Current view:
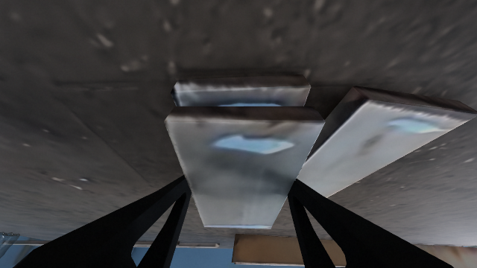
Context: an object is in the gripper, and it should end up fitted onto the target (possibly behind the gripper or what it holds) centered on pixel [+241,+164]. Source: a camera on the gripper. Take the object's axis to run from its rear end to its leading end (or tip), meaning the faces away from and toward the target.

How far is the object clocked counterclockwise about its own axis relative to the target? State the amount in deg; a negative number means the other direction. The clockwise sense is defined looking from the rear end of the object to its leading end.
-3.2

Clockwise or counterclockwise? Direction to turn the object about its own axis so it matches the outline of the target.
Counterclockwise

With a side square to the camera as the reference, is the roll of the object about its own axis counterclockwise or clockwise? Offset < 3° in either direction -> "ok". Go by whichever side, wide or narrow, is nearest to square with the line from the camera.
ok

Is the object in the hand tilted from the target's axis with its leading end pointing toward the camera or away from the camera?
Away

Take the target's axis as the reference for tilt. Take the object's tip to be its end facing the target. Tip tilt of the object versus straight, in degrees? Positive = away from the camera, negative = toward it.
+6.7°

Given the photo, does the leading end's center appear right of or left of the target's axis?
Left

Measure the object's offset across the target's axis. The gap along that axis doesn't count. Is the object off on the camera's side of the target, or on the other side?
the other side

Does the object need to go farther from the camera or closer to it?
Closer to the camera, by 3.9 mm.
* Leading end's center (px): (238, 181)
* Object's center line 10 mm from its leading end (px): (238, 192)
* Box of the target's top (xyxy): [164, 86, 312, 194]
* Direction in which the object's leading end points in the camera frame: [0.03, -0.65, 0.76]
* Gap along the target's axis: 14.8 mm
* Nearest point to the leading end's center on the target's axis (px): (241, 179)
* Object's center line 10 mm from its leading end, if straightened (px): (238, 192)
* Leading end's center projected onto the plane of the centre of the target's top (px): (239, 166)
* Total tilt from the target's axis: 6.8°
